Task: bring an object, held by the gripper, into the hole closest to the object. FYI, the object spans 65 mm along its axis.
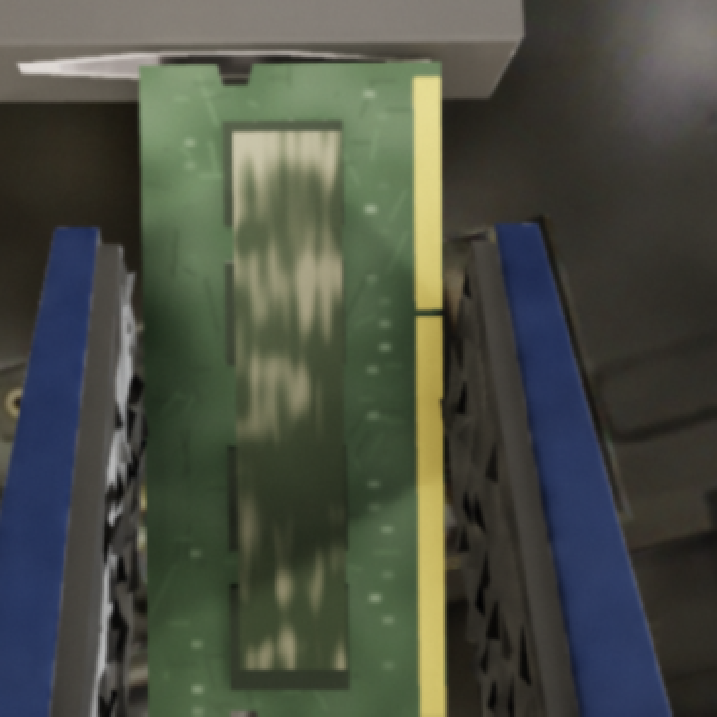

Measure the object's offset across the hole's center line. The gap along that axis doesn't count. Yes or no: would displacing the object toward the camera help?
No
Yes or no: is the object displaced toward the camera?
Yes
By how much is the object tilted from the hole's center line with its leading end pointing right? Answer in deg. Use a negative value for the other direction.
0
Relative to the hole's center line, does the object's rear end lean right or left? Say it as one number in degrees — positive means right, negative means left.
0
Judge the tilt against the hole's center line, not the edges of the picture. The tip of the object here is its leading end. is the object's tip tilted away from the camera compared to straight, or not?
no
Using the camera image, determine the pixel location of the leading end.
(289, 63)
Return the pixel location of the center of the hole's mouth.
(223, 65)
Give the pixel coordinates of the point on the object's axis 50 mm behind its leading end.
(295, 577)
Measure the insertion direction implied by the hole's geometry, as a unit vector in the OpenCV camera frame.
[0.00, -0.97, 0.25]
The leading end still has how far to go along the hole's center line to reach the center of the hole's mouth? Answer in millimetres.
1.1 mm
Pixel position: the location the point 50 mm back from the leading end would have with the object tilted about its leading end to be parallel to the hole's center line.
(295, 608)
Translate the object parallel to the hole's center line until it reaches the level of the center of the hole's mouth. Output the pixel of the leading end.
(289, 53)
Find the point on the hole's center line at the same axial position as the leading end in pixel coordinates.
(223, 75)
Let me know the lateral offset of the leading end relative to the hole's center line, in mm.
7.4 mm
